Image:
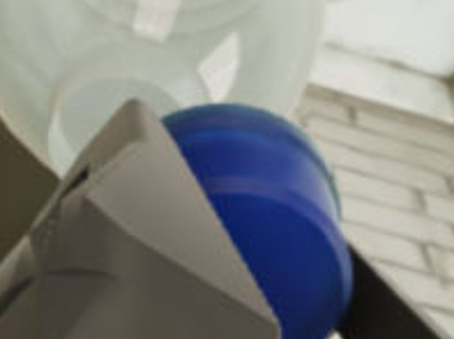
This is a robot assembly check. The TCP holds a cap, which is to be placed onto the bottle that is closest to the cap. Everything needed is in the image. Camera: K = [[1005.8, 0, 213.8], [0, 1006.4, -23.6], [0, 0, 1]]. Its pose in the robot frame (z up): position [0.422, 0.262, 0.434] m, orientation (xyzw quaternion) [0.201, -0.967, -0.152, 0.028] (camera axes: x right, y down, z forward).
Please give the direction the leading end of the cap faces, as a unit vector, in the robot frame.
[0.06, -0.01, -1.00]
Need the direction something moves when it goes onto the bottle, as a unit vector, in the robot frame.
[0.00, 0.00, -1.00]
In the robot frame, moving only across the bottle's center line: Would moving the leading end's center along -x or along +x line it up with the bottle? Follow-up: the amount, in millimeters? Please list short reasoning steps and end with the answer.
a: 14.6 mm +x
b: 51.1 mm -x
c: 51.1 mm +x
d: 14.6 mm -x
Move right ≈ -16.8 mm, along [-0.96, -0.30, 0.00]
Move farther from the camera ≈ 5.0 mm, along [-0.30, 0.96, 0.00]
x: -16.8 × -0.96 + 5.0 × -0.3 = 14.6 mm
Answer: a
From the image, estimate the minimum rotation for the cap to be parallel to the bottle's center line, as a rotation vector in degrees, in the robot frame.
[0, 4, 0]
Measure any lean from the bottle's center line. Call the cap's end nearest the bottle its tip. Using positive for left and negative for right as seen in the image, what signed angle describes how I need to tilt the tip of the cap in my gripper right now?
-3°
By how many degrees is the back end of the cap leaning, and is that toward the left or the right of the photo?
3°, toward the right.
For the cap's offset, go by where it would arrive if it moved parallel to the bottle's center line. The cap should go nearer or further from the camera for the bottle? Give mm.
Further, 5.0 mm.
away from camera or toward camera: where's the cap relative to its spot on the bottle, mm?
toward camera, 5.0 mm
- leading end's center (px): (219, 209)
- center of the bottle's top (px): (121, 146)
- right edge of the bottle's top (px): (196, 153)
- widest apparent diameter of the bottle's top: 149 px
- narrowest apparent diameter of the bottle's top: 132 px
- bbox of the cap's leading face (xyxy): [101, 103, 336, 307]
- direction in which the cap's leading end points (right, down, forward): [-0.05, -0.33, 0.94]
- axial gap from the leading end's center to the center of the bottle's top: 26.4 mm
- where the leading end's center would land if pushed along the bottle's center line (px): (220, 130)
